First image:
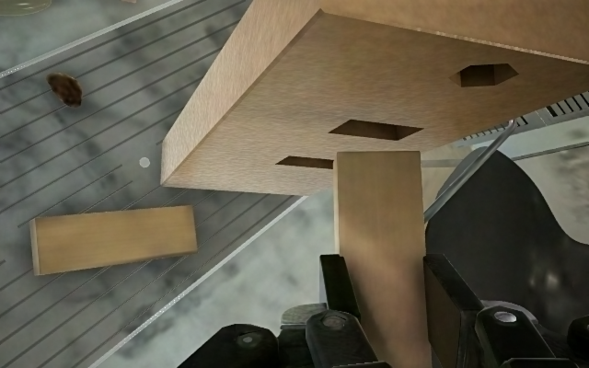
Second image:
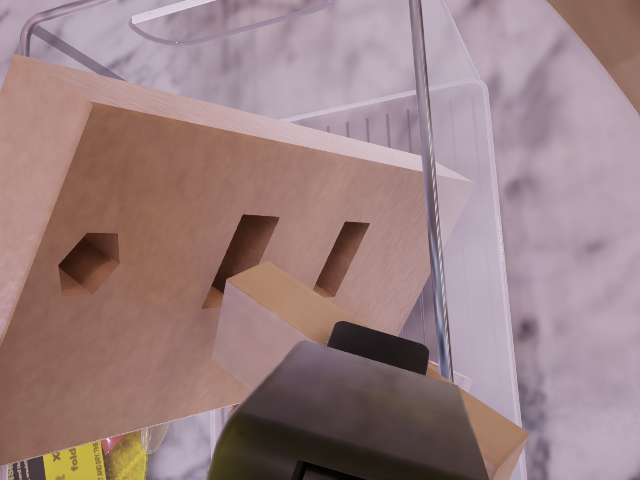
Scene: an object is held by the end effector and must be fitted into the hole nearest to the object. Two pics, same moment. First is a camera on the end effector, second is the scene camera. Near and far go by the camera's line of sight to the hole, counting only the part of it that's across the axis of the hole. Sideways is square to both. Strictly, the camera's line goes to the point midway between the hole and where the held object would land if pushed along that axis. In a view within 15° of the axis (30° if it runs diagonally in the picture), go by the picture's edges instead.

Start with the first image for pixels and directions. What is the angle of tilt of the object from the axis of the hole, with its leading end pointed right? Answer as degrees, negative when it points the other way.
-1
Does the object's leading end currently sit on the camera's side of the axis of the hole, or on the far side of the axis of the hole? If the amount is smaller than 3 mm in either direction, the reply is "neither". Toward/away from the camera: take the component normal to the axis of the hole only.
Camera's side
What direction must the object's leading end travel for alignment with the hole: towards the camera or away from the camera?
Away
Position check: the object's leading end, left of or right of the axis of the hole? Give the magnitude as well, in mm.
0.4 mm left
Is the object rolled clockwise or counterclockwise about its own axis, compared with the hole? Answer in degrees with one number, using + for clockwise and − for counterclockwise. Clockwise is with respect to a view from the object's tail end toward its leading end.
-20
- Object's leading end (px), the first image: (374, 156)
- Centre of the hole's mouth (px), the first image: (375, 130)
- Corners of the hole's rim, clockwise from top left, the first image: (327, 133), (350, 119), (425, 128), (397, 140)
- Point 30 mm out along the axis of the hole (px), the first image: (377, 218)
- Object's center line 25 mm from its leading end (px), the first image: (377, 236)
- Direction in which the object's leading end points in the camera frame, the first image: [-0.01, -0.98, 0.19]
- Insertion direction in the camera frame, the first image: [0.00, -0.98, 0.18]
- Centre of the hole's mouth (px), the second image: (241, 262)
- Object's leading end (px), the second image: (238, 310)
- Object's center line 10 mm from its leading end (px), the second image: (267, 330)
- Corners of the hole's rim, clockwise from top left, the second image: (242, 214), (280, 216), (239, 305), (200, 309)
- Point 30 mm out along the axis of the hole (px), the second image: (327, 320)
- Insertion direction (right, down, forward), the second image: [-0.76, -0.47, 0.45]
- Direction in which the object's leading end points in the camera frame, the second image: [-0.75, -0.47, 0.46]
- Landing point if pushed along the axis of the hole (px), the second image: (205, 286)
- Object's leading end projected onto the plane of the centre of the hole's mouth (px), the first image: (374, 119)
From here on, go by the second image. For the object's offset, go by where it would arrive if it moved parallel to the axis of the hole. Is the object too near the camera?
Yes
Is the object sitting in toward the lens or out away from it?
in
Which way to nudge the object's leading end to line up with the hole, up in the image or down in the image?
Up
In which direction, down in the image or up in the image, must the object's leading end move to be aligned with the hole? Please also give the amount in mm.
10.5 mm up
